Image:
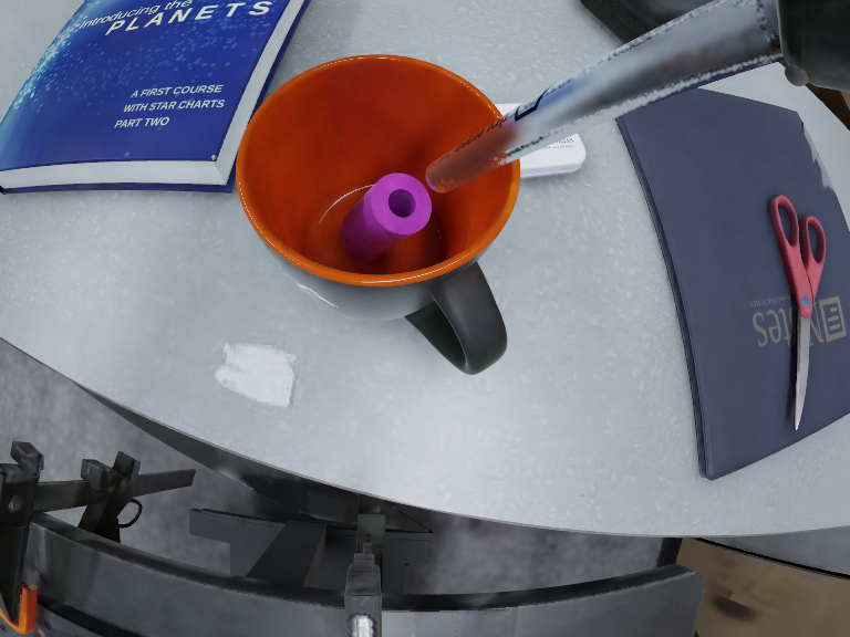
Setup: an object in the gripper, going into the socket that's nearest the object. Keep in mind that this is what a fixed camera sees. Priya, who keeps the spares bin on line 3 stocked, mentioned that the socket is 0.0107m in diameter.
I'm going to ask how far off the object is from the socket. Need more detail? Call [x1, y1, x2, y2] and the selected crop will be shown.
[350, 90, 530, 270]
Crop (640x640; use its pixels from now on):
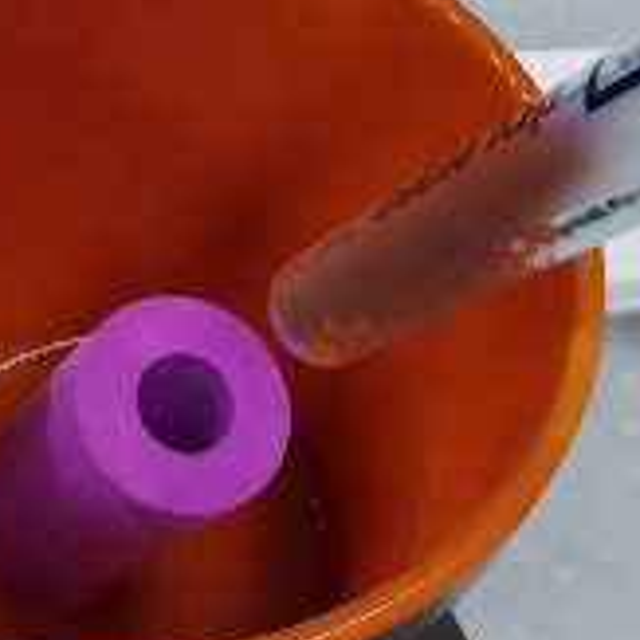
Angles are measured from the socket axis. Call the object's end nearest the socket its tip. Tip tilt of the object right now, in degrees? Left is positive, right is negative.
-3°
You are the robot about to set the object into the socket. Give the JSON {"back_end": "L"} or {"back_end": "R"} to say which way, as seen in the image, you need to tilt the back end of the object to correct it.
{"back_end": "R"}
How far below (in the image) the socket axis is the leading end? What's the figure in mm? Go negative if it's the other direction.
0
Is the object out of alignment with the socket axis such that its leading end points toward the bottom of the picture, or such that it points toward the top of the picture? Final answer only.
up
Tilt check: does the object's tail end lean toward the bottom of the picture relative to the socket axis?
yes
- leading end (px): (319, 312)
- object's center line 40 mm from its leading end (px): (589, 160)
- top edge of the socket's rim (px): (186, 353)
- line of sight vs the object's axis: 28°
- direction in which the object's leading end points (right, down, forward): [-0.37, -0.07, 0.93]
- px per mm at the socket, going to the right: 9.3
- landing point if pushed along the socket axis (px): (191, 404)
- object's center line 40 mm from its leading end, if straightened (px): (619, 111)
